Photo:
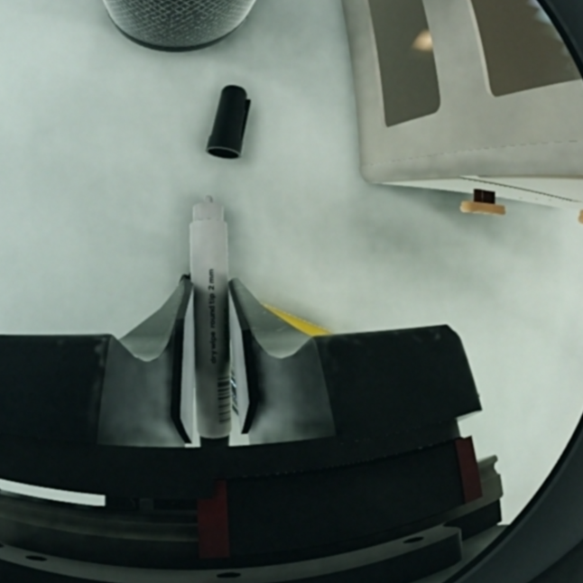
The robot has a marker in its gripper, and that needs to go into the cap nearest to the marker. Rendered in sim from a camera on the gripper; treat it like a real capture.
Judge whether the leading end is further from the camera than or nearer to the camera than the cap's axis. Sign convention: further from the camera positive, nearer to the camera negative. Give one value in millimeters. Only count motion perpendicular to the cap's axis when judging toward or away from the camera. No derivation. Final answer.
-1

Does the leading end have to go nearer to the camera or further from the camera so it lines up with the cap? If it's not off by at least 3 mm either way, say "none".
none

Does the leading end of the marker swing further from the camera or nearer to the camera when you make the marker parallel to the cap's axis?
Nearer

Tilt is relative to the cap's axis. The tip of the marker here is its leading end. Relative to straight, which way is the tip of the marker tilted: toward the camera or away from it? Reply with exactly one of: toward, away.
away

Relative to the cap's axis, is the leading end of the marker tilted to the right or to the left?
Left

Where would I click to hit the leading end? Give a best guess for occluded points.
(208, 195)

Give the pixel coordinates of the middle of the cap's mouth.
(223, 153)

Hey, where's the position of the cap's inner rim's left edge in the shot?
(207, 150)

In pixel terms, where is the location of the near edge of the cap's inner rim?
(224, 148)

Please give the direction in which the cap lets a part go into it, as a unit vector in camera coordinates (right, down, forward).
[0.16, -0.99, -0.05]

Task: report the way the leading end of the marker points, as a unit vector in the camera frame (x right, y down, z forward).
[-0.03, -0.99, 0.11]

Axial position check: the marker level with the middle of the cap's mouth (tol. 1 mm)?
No

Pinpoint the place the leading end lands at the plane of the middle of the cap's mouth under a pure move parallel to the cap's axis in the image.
(216, 151)
